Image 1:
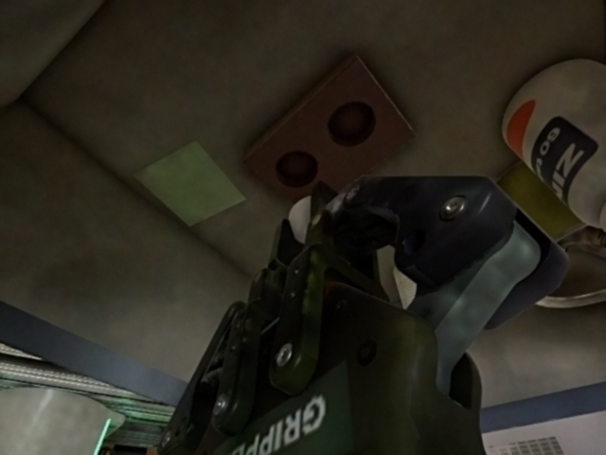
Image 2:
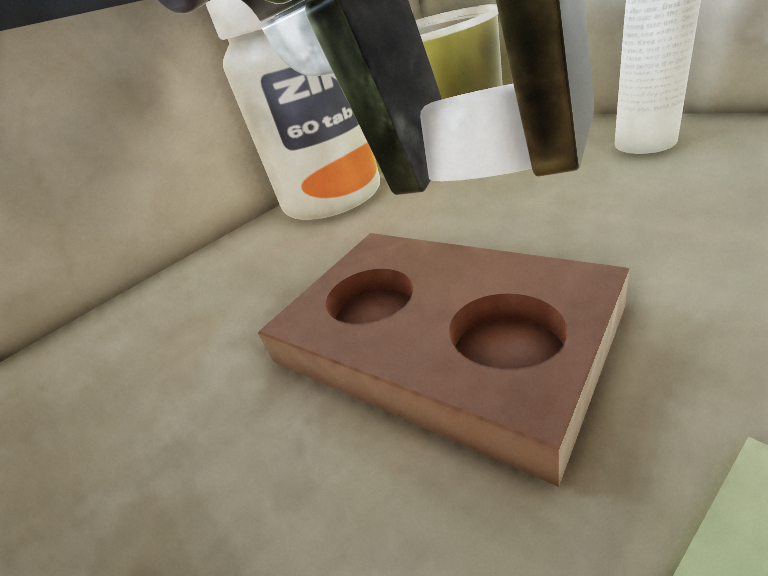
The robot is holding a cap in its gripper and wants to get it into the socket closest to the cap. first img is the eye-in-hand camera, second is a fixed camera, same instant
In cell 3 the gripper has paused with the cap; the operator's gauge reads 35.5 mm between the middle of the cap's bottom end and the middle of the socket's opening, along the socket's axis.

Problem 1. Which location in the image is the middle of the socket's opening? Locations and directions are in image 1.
(296, 170)

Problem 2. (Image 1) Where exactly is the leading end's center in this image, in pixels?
(311, 212)

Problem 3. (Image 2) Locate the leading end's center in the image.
(490, 168)

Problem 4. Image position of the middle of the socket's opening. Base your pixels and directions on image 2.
(505, 327)

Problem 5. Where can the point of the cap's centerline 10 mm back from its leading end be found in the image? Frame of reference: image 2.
(484, 115)

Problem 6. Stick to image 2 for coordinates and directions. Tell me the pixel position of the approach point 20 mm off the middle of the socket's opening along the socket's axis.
(498, 255)

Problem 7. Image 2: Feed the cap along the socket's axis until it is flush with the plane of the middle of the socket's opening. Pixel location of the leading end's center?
(503, 305)

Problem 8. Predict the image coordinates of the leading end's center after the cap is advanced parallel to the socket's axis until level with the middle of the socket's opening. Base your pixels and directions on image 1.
(309, 174)

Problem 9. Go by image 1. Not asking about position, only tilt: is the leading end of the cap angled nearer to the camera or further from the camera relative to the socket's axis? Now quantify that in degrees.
nearer, 6.1 deg

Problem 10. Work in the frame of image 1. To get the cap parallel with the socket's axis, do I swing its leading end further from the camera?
yes

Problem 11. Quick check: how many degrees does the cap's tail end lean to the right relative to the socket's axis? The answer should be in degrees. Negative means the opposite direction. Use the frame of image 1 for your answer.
14.3

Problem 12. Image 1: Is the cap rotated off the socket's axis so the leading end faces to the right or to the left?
left

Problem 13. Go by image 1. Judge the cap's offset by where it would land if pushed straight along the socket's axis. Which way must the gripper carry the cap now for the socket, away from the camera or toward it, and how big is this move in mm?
Toward the camera, 3 mm.

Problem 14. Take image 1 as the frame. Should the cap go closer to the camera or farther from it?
Closer
